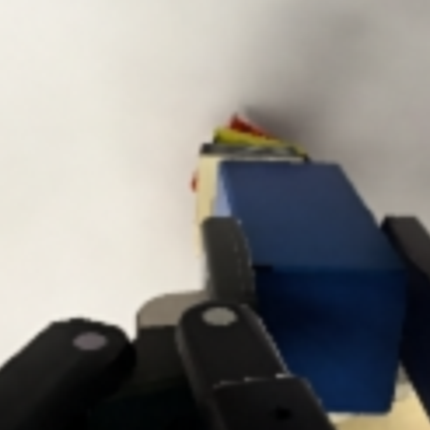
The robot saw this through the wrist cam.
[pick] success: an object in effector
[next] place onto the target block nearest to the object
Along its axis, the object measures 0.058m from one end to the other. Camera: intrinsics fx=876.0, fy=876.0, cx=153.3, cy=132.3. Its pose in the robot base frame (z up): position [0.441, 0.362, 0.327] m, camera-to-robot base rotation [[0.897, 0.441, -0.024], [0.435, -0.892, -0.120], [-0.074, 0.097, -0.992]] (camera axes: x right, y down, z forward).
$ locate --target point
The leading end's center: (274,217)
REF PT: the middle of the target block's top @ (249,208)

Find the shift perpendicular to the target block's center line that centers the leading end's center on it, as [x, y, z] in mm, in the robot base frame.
[-2.5, -5.6, 0.0]

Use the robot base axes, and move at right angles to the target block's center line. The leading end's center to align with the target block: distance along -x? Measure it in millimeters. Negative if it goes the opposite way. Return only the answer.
2.5

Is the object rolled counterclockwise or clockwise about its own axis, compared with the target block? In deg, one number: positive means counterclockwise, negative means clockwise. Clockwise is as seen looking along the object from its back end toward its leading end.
-0.9

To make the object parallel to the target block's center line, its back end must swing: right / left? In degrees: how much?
4.8° left

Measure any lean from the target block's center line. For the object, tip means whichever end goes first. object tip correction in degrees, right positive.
4.8

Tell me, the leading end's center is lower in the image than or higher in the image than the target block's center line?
higher

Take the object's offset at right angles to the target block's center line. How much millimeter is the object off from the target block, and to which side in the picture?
4.7 mm to the right

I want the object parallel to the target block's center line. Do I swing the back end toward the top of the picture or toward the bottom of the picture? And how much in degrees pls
11.4° up

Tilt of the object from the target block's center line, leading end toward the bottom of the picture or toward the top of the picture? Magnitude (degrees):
11.4° up

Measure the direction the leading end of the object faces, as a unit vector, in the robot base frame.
[-0.16, 0.14, -0.98]

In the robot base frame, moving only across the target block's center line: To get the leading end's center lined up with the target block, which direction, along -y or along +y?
-y

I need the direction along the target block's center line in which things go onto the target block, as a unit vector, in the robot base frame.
[0.00, 0.00, -1.00]

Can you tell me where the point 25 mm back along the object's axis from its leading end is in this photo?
(290,262)

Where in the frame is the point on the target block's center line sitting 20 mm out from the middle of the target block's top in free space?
(252,222)

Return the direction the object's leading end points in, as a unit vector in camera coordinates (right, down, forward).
[-0.01, -0.29, 0.96]

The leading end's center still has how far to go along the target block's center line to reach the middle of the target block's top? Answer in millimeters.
Unclear from nearly end-on: probably 17 to 43 mm. A side view would settle it.

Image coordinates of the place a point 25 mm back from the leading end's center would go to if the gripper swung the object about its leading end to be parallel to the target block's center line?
(281,240)

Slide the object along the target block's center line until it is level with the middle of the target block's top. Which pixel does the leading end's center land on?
(266,194)
